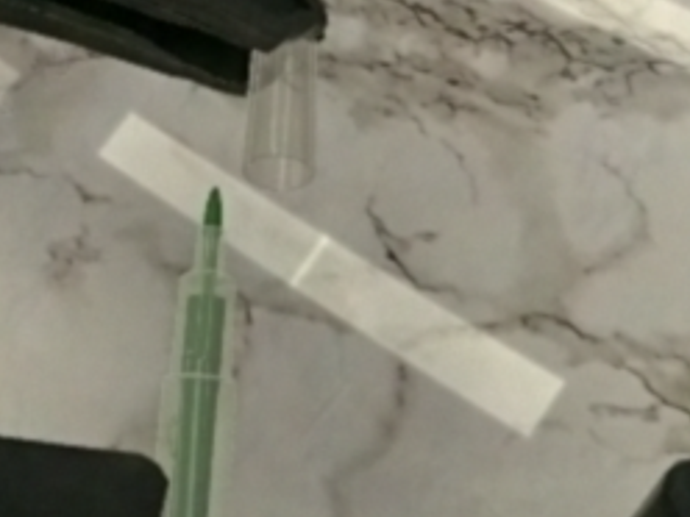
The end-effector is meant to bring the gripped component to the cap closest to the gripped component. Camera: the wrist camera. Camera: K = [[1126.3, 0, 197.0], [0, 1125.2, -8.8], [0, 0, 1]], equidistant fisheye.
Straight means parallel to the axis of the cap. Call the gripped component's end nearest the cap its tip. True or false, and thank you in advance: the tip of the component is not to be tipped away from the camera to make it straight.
False
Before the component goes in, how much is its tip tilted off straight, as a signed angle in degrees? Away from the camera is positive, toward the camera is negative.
-11°
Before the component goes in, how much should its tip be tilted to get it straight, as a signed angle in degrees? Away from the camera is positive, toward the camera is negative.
+11°
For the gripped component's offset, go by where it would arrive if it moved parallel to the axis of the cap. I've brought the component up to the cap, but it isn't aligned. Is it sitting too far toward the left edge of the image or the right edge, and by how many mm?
The left edge, 9 mm
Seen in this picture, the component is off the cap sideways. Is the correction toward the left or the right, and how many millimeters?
Toward the right, 9 mm
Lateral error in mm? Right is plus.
-9 mm
